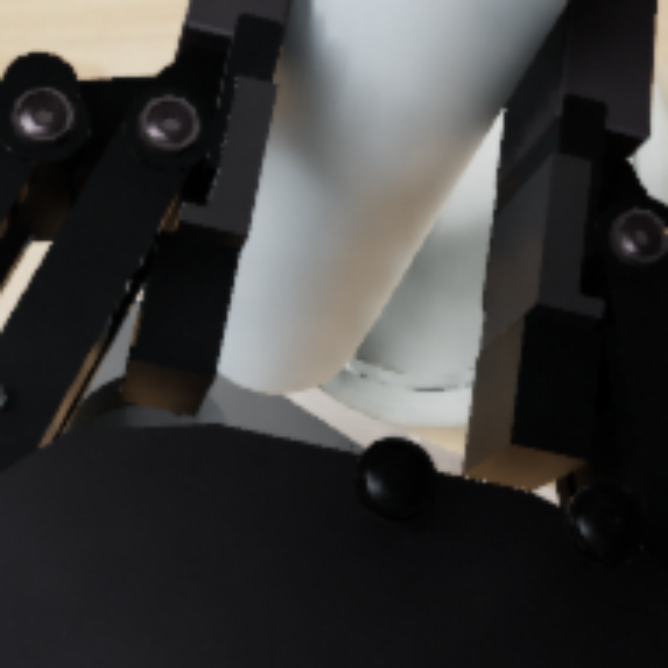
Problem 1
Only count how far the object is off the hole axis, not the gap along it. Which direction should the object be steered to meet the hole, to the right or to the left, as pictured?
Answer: It should be steered to the left.
